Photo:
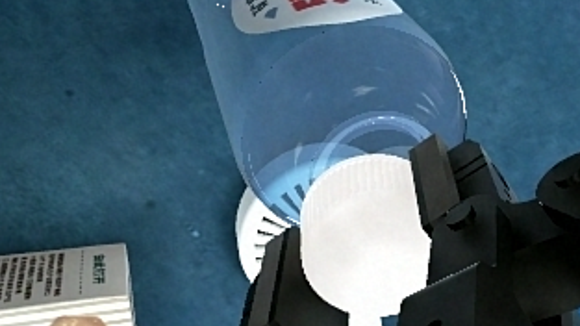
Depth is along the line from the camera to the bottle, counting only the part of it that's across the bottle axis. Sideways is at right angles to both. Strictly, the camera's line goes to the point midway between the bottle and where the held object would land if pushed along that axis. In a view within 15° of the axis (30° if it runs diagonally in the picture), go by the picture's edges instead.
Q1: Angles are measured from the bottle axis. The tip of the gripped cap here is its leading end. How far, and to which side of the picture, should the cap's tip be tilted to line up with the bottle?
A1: 12° to the left
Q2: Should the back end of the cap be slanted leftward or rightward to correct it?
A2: It should be slanted rightward.
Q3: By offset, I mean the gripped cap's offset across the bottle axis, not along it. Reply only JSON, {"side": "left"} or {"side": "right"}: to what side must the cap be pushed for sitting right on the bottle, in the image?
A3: {"side": "right"}
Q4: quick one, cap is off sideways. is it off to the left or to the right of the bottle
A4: to the left
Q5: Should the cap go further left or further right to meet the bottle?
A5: right
